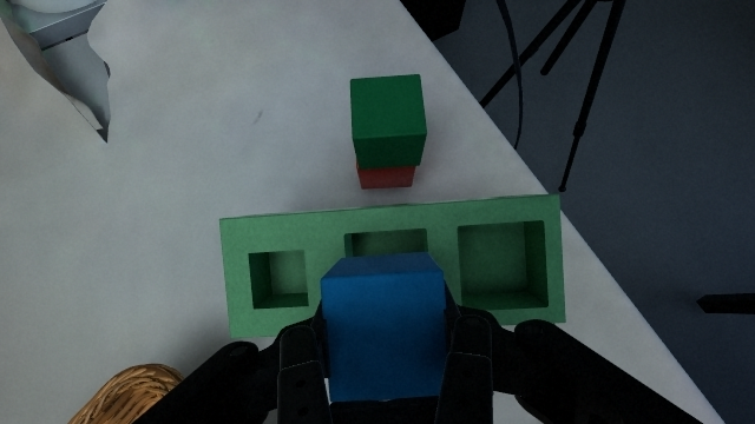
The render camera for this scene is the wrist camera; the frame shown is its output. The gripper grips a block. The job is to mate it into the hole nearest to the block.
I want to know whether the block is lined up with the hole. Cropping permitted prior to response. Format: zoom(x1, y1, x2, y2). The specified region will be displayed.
zoom(230, 190, 460, 420)
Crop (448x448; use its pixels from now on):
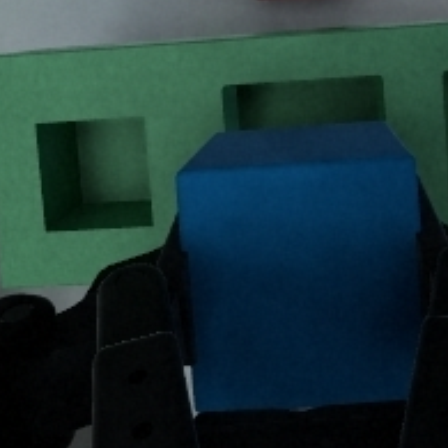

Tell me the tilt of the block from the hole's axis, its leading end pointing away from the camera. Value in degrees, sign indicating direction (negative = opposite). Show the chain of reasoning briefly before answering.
If it were straight, the block would be seen about 19° from end-on
It's seen about 17° from end-on
Its rear end leans 19 - 17 = 2° towards the camera, so its leading end points away from the camera
Answer: 2

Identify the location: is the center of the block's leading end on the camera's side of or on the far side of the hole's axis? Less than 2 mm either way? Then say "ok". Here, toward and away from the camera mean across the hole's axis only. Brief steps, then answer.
Leading end at [306, 213], hole at [307, 162]
Gap along the axis ≈ 16.0 mm
Pushed straight in, it lands at [307, 196]
Its miss has a component of 34.1 px away from the camera
Scale that way ≈ 3.19 px/mm
Offset = 34.1 / 3.19 = 10.7 mm
Answer: far side
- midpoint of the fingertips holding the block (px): [303, 210]
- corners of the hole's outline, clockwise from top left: [220, 85], [382, 74], [394, 239], [233, 247]
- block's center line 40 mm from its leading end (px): [304, 269]
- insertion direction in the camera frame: [0.06, -0.05, 1.00]
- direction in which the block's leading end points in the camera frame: [0.04, -0.02, 1.00]
